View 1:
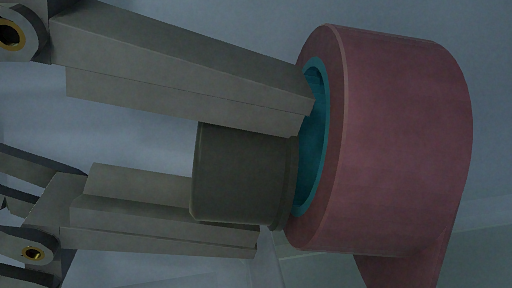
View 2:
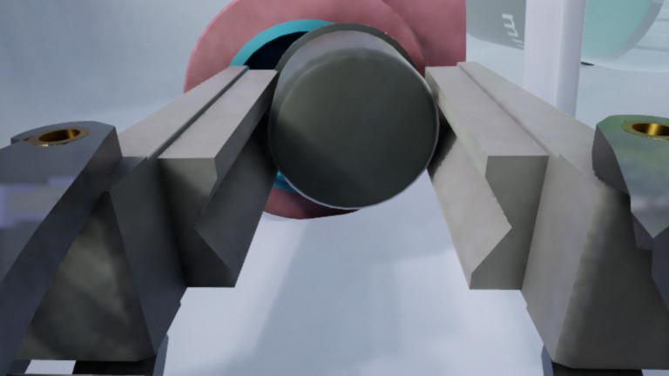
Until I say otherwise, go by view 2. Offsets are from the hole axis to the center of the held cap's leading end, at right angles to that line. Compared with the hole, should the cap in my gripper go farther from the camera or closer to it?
It should go farther from the camera.

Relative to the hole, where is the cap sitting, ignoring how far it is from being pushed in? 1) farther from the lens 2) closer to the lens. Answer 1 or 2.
2

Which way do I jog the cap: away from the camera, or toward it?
away

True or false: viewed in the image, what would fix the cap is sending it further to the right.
False

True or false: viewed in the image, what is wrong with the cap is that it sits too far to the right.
True
